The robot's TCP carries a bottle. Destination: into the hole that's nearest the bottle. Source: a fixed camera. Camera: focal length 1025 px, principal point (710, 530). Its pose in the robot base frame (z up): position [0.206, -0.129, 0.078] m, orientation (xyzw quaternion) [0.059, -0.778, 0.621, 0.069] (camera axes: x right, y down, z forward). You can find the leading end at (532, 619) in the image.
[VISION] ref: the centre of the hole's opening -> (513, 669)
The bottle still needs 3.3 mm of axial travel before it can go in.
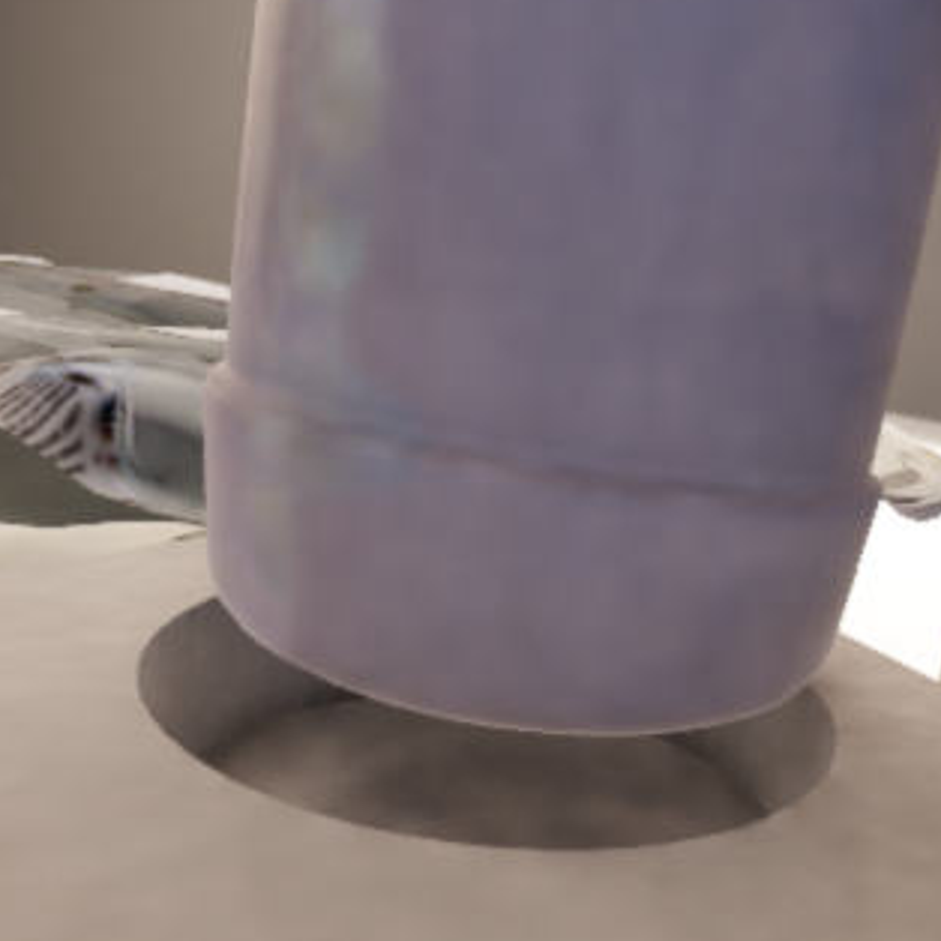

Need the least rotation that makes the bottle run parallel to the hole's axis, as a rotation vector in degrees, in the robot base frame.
[0, 0, 0]

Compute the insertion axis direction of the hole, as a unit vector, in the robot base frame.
[0.00, 0.00, -1.00]

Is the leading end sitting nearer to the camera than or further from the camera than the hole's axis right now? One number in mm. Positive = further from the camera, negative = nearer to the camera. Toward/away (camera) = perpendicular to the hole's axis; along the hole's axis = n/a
9

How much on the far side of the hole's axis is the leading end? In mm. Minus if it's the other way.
9

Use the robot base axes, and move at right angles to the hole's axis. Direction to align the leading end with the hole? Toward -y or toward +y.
+y

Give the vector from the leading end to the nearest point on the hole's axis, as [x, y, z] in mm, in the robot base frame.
[0.2, 8.6, 0.0]

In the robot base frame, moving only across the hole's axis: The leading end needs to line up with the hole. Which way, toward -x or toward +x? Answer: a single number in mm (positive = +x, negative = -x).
0

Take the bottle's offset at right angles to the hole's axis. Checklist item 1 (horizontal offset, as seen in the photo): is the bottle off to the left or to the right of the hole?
Right

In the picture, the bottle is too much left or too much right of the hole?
Too much right

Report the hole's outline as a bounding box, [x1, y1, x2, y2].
[136, 567, 836, 848]

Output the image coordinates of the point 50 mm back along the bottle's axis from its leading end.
(598, 203)

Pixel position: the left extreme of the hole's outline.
(163, 625)

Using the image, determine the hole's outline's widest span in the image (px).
703 px

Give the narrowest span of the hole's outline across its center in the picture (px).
273 px

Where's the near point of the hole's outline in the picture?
(483, 846)

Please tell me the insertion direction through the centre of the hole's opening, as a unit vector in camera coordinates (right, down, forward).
[-0.18, 0.96, 0.22]

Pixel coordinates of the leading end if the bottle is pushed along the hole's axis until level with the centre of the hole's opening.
(528, 644)

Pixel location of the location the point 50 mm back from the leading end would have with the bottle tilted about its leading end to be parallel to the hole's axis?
(595, 202)

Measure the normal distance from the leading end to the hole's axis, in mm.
9 mm
